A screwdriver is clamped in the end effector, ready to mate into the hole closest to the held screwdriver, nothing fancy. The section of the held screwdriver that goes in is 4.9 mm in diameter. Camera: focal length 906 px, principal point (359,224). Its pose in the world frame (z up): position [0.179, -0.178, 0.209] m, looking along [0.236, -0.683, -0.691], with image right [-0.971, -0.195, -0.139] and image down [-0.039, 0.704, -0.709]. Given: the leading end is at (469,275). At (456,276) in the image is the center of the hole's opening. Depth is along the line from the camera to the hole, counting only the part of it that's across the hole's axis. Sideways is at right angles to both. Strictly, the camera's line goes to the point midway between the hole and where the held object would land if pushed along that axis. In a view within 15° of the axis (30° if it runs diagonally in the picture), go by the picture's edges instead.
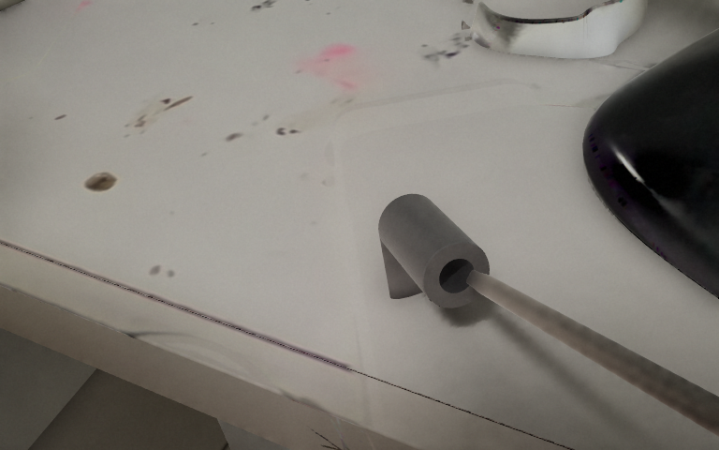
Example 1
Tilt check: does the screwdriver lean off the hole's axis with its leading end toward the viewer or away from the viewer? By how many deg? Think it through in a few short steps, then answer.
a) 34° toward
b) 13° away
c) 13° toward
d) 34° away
Leading end at (469,275)
50 mm back along its center line: (558,325)
If it were straight, that would be at (571,382)
The difference has a component of 45.0 px toward the viewer
At about 3.87 px/mm, that's 45.0 / 3.87 = 11.6 mm
Its back end leans asin(11.6 / 50) = 13° that way, so its leading end points away from the viewer
So: b
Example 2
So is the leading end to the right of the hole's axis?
yes
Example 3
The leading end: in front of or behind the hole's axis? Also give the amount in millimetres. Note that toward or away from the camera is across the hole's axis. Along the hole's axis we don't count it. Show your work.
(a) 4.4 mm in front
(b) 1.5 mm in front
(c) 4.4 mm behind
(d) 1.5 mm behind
Leading end at (469,275), hole at (456,276)
Gap along the axis ≈ 5.7 mm
Pushed straight in, it lands at (460,266)
Its miss has a component of 4.8 px toward the viewer
Scale that way ≈ 3.27 px/mm
Offset = 4.8 / 3.27 = 1.5 mm
So: b
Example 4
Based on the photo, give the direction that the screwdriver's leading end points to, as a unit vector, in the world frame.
[0.45, -0.71, -0.54]
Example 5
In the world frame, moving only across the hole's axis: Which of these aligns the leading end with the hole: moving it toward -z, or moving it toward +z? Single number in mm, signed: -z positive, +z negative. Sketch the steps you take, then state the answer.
Move to the right ≈ -2.4 mm, along [-0.69, -0.59, 0.41]
Move away from the viewer ≈ 1.5 mm, along [-0.51, 0.00, -0.86]
z: -2.4 × 0.41 + 1.5 × -0.86 = -2.3 mm
So: 2.3
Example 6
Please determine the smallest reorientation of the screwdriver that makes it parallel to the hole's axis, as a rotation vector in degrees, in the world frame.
[-13, -8, 0]
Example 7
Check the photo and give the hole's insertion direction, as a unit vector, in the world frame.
[0.51, -0.81, -0.30]
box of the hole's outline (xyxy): [439, 258, 474, 293]
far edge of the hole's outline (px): (467,287)
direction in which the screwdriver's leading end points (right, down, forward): [-0.23, -0.14, 0.96]
